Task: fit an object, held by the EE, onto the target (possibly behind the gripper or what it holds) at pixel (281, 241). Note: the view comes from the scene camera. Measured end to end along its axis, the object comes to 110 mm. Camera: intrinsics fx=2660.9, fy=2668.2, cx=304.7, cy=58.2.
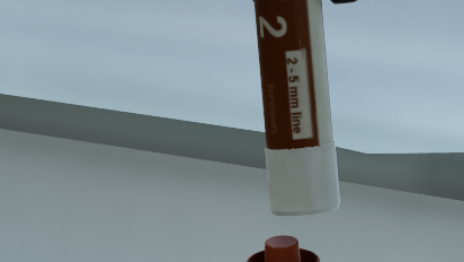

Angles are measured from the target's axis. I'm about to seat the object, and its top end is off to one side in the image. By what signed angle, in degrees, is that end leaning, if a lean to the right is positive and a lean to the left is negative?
-2°

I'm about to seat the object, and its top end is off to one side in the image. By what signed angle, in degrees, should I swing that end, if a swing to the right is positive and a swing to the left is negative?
2°

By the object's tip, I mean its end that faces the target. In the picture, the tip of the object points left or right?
right

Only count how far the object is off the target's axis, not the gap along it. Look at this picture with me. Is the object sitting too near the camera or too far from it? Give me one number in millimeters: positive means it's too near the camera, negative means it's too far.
-8 mm

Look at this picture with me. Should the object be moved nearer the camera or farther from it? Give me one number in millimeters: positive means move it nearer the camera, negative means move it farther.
+8 mm

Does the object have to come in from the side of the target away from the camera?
Yes

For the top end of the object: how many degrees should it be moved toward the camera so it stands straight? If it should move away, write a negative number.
+15°

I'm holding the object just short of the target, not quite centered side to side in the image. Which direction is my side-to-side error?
Rightward.

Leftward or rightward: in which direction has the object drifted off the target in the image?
Rightward

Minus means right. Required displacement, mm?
6 mm
